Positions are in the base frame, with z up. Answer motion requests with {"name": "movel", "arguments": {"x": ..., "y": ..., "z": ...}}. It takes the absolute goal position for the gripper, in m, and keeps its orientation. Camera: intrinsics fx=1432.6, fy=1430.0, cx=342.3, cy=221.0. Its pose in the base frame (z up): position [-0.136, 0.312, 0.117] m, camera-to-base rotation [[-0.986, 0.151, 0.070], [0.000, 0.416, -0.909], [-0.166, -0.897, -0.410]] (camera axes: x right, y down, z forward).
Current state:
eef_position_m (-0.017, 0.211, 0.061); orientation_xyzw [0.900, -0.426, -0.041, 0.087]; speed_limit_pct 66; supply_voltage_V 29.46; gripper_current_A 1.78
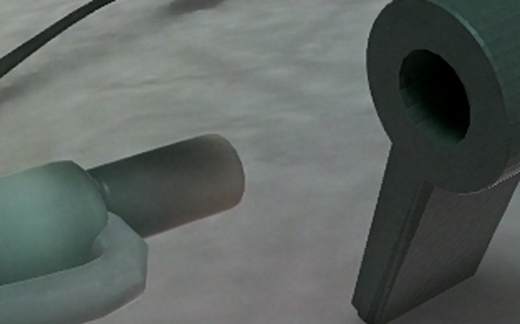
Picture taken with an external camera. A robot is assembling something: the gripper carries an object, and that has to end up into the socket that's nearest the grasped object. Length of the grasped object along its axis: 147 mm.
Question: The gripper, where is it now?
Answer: (-0.017, 0.211, 0.061)

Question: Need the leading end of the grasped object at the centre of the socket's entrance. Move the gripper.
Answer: {"name": "movel", "arguments": {"x": -0.046, "y": 0.194, "z": 0.060}}
